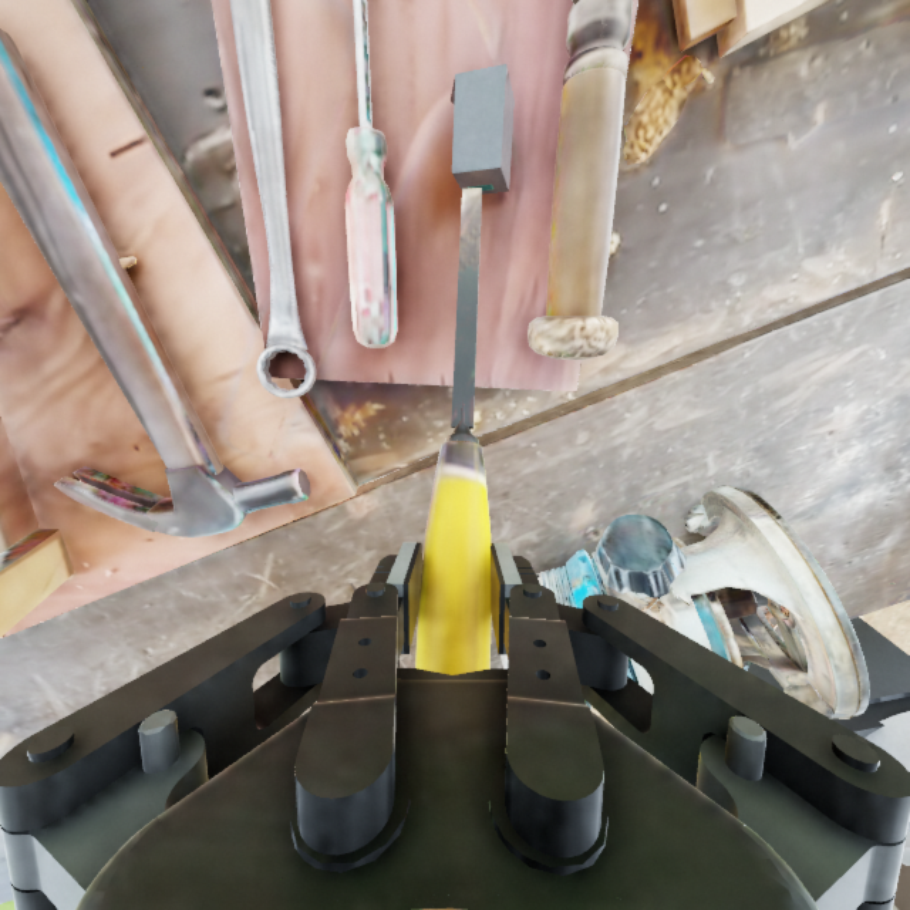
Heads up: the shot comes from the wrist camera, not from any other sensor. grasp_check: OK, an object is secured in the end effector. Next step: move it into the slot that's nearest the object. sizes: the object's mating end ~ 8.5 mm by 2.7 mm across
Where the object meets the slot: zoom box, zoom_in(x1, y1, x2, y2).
zoom_in(390, 140, 540, 290)
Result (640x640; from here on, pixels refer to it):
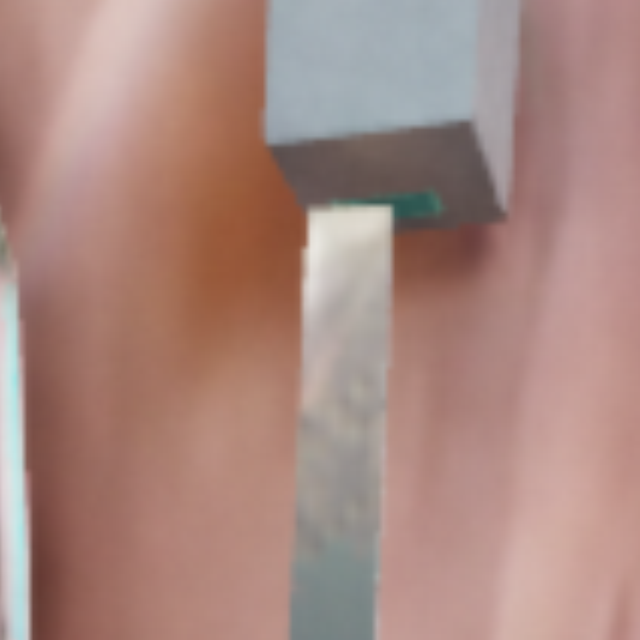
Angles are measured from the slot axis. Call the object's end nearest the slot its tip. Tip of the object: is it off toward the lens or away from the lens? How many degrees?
Away from the lens, 19°
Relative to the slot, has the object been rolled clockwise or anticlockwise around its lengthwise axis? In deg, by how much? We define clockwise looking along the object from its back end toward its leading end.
Unclear from this view: somewhere between 26 deg clockwise and 9 deg anticlockwise. I'd look again from closer, or from another side.
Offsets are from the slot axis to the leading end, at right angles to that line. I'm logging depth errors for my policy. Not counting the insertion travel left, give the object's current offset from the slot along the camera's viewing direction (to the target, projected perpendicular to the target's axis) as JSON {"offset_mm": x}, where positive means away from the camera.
{"offset_mm": -7.9}
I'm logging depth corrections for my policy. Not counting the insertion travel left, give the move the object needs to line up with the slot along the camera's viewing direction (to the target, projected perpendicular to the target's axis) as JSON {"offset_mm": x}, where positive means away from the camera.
{"offset_mm": 7.9}
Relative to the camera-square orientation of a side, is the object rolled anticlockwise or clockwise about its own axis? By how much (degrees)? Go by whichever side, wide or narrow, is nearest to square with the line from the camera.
Unclear from this view: probably between 3 deg clockwise and 32 deg anticlockwise. I'd look again from closer, or from another side.
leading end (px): (350, 210)
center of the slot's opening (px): (387, 207)
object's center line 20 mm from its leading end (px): (343, 380)
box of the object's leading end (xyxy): [309, 205, 392, 216]
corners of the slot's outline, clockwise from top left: (338, 203), (428, 192), (436, 212), (348, 221)
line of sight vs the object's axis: 46 deg
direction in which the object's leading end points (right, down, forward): [0.04, -0.98, 0.18]
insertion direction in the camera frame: [0.04, -0.99, -0.14]
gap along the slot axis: 4.1 mm
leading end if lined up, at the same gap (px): (385, 249)
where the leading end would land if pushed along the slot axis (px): (352, 167)
